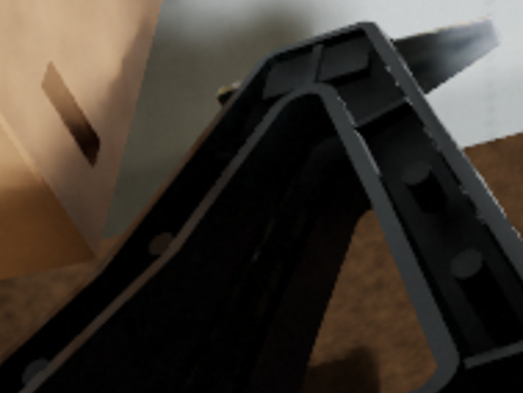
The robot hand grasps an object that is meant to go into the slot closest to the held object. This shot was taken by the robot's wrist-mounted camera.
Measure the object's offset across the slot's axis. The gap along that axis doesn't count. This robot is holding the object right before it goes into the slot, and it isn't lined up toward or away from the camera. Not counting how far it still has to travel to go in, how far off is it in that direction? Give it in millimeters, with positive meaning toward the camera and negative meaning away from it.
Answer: -2.7 mm
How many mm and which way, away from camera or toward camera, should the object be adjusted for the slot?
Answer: 2.7 mm toward the camera.
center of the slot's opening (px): [72, 114]
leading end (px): [234, 122]
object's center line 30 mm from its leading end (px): [483, 38]
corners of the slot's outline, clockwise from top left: [49, 58], [101, 141], [93, 169], [40, 86]
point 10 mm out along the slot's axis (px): [150, 96]
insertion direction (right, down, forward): [-0.93, 0.23, 0.27]
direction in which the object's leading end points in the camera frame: [-0.91, 0.32, 0.27]
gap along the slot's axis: 18.1 mm
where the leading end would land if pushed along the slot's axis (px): [91, 154]
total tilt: 5.4°
